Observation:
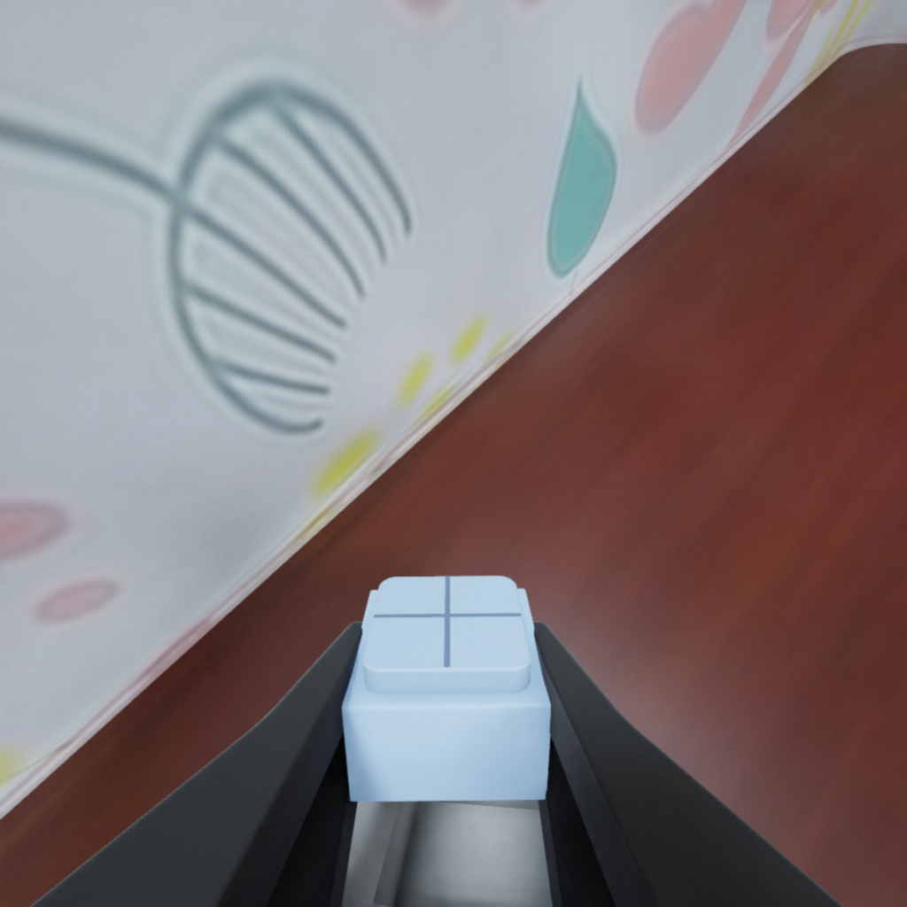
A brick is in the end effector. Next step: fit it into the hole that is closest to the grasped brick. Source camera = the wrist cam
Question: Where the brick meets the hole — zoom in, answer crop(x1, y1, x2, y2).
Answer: crop(240, 437, 710, 907)
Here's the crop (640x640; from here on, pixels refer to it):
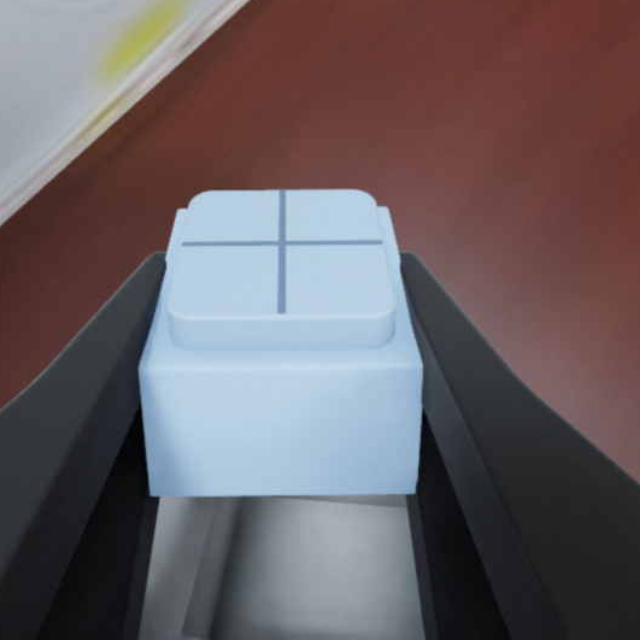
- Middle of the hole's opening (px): (313, 531)
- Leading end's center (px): (283, 390)
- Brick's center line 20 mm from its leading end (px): (282, 269)
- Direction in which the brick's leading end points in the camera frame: [0.01, 0.95, 0.32]
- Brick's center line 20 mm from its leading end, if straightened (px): (270, 268)
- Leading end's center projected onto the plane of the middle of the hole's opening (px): (300, 544)

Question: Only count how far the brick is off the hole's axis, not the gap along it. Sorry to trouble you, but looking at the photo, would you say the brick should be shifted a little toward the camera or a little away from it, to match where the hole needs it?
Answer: away

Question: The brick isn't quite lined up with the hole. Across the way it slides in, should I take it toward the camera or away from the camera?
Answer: away

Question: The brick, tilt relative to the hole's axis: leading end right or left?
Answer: Left

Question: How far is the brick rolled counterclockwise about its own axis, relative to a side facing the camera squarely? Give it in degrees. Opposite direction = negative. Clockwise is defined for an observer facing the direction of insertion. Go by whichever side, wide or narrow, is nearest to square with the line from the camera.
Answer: -0.7

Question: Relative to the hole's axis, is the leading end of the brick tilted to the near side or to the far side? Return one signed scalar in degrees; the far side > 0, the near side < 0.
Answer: 0.9

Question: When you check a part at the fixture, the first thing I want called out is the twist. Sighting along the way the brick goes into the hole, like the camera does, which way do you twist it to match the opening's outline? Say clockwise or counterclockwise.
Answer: clockwise

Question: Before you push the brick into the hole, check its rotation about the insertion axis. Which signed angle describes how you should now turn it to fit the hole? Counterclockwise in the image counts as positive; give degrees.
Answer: -9.1°
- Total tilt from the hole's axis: 4.4°
